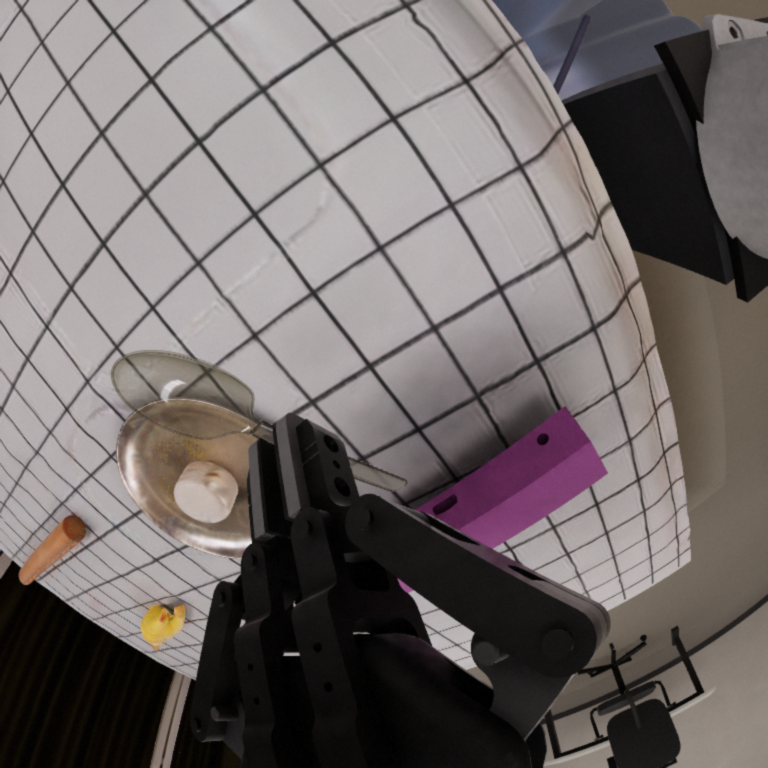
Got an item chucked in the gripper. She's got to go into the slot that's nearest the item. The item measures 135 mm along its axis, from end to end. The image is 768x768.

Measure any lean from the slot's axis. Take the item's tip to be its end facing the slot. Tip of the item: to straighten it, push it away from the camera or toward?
Toward

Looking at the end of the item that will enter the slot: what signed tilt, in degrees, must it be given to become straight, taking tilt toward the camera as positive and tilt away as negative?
5°

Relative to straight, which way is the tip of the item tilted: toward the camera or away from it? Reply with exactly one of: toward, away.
away

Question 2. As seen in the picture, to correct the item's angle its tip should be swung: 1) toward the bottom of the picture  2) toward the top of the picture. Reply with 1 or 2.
1

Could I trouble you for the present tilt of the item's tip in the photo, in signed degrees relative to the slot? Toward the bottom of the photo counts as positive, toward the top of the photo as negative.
-3°

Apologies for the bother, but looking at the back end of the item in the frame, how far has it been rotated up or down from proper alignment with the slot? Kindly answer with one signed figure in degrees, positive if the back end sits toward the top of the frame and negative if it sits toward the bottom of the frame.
-3°

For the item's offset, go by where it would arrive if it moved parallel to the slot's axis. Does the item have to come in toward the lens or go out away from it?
in

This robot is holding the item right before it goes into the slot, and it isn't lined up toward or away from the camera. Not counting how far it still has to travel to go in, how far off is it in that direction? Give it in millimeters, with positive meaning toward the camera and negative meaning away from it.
-10.3 mm
